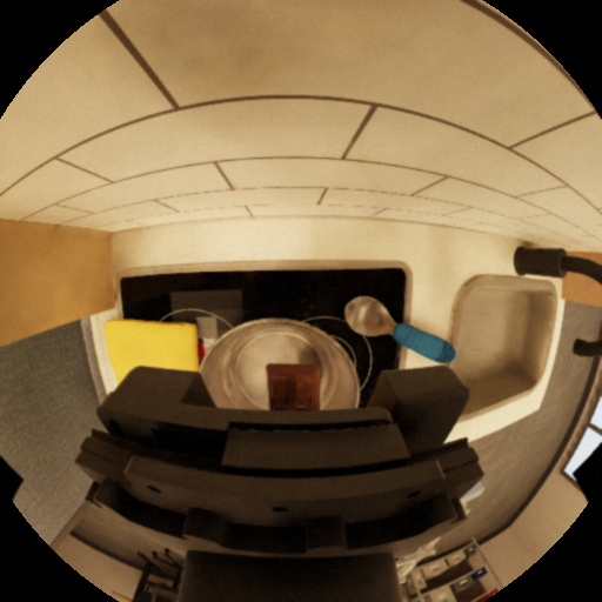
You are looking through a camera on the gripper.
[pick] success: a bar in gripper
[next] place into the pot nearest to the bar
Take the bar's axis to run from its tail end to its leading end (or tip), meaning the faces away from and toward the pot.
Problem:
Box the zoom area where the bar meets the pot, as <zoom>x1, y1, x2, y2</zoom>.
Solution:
<zoom>100, 230, 400, 530</zoom>
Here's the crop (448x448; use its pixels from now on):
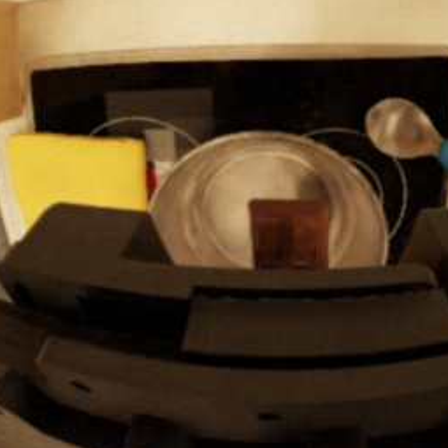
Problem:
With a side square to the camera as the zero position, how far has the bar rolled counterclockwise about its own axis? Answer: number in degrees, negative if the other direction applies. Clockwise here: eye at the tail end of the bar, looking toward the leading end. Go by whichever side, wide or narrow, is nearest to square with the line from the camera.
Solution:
11
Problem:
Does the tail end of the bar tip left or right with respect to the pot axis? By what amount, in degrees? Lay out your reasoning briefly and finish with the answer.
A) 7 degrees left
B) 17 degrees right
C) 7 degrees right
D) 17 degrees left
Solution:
Leading end at (290, 271)
10 mm back along its center line: (288, 282)
If it were straight, that would be at (291, 283)
The difference has a component of 3.0 px left
At about 2.35 px/mm, that's 3.0 / 2.35 = 1.3 mm
Its tail end leans asin(1.3 / 10) = 7° that way, so its leading end points right
Answer: A
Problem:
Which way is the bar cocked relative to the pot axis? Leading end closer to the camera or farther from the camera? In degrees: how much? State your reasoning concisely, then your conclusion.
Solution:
Leading end at (290, 271)
10 mm back along its center line: (288, 282)
If it were straight, that would be at (291, 283)
The difference has a component of 1.2 px closer to the camera
At about 1.81 px/mm, that's 1.2 / 1.81 = 0.7 mm
Its tail end leans asin(0.7 / 10) = 4° that way, so its leading end points farther from the camera
Answer: 4 degrees farther
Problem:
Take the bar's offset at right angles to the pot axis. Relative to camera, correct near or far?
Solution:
Near
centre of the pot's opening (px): (265, 256)
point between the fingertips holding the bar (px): (288, 277)
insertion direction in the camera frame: [-0.06, -0.15, 0.99]
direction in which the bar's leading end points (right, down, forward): [0.07, -0.08, 0.99]
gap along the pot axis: 7.9 mm
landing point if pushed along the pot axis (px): (289, 261)
